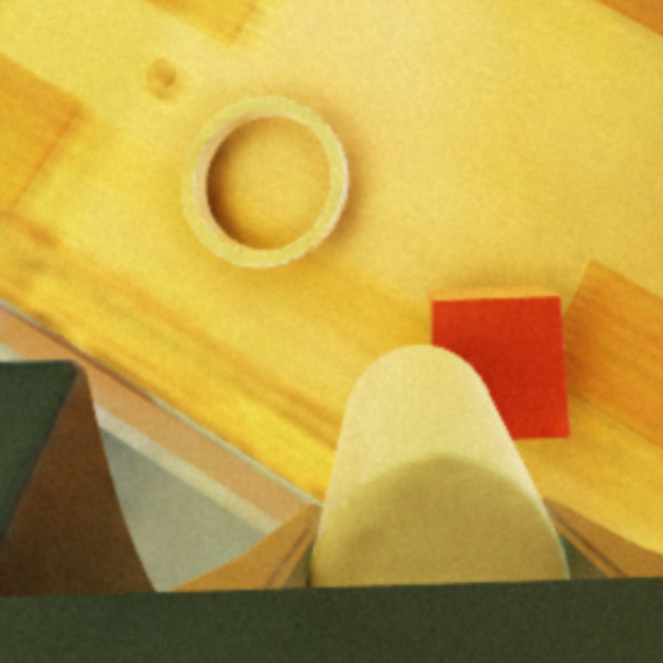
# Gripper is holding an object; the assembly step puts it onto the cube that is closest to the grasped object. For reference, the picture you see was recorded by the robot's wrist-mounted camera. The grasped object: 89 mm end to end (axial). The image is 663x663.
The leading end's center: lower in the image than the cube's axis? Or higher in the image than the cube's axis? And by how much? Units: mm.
Lower, 6.8 mm
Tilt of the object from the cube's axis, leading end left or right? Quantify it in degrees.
Left, 0.5°
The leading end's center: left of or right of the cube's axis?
Left
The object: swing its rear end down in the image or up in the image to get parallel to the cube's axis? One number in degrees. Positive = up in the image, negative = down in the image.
1.0
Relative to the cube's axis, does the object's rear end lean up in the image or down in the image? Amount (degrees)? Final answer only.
Down, 1.0°
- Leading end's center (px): (419, 427)
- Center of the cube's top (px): (499, 368)
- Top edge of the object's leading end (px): (419, 344)
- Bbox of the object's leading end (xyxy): [343, 344, 495, 513]
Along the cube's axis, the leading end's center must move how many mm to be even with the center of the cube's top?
Unclear when looking along the axis: roughly 16 to 41 mm. A look from the side would settle it.
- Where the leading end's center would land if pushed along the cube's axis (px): (417, 404)
